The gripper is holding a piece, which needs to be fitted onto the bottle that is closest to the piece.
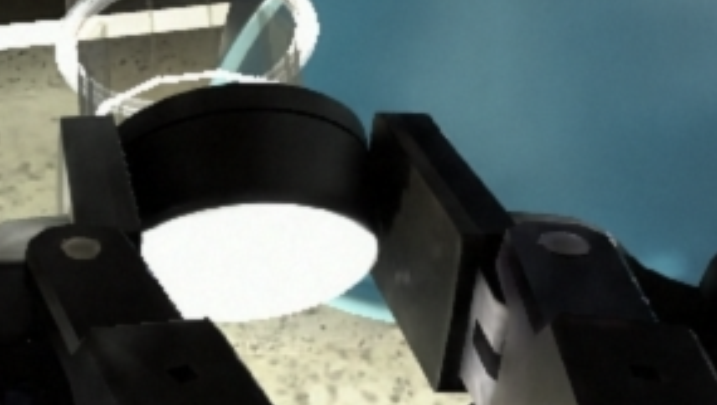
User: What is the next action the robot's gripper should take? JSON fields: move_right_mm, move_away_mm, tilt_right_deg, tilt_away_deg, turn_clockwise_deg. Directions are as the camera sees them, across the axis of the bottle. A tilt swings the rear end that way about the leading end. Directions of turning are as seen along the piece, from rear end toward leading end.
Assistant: {"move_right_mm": -4.6, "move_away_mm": -1.7, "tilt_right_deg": -1, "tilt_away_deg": 1, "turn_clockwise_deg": 0}
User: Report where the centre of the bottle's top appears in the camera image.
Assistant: (193, 137)
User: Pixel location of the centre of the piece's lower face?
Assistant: (228, 157)
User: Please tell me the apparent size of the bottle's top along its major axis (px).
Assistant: 229 px
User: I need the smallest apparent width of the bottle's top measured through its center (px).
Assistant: 120 px
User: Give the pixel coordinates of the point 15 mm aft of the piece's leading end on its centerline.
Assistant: (239, 248)
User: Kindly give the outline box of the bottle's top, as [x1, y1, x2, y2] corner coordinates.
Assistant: [81, 70, 308, 194]
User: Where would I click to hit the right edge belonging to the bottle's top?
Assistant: (309, 123)
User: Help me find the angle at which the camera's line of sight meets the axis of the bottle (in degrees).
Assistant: 58 deg
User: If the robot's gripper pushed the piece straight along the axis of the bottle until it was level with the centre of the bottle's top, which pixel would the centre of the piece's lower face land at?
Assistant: (226, 139)
